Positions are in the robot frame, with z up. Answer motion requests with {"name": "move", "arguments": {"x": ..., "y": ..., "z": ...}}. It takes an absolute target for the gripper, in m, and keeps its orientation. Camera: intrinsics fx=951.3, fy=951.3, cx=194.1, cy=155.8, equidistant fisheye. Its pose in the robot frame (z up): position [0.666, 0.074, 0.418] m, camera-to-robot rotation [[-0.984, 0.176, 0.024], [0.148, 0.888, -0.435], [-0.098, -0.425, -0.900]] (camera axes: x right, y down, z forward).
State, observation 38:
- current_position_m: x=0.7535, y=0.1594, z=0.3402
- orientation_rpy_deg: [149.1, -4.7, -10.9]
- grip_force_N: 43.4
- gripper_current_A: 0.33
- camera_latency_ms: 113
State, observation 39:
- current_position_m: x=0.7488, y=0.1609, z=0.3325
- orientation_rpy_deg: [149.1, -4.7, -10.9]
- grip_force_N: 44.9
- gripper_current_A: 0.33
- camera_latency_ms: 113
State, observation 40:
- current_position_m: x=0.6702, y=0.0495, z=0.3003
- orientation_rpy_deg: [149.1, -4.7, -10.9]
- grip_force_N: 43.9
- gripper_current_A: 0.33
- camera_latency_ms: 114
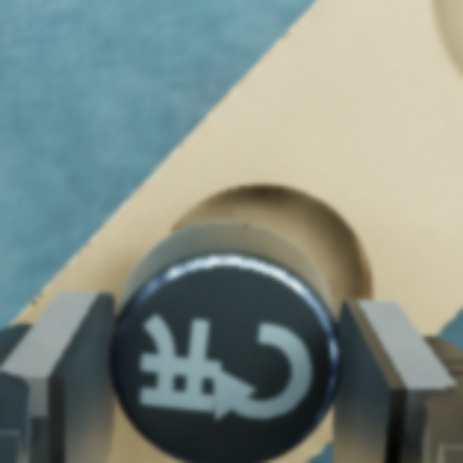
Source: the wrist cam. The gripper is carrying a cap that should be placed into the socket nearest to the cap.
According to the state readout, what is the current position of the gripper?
x=0.6702, y=0.0495, z=0.3003
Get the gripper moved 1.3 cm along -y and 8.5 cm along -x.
{"name": "move", "arguments": {"x": 0.5852, "y": 0.0365, "z": 0.3003}}
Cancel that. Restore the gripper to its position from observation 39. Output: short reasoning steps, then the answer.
Now at x=0.6702, y=0.0495, z=0.3003
Move by x=0.0786, y=0.1114, z=0.0322
x: 0.6702 + 0.0786 = 0.7488
y: 0.0495 + 0.1114 = 0.1609
z: 0.3003 + 0.0322 = 0.3325
=> {"name": "move", "arguments": {"x": 0.7488, "y": 0.1609, "z": 0.3325}}
